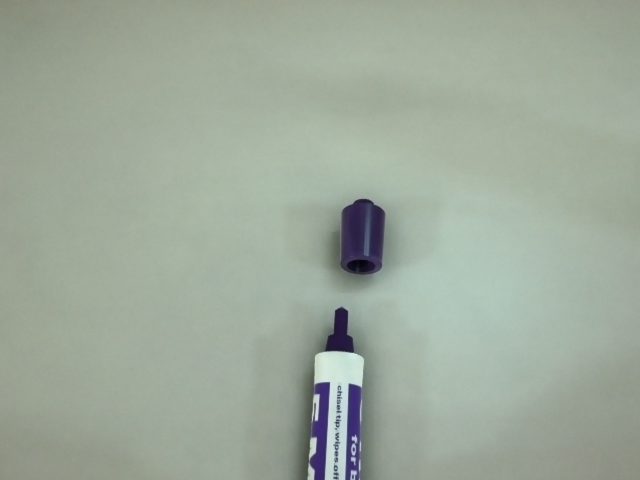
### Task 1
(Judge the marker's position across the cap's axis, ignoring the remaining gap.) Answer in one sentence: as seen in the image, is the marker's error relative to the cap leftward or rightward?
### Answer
Its error is leftward.
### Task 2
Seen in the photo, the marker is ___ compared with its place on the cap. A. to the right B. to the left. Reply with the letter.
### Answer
B
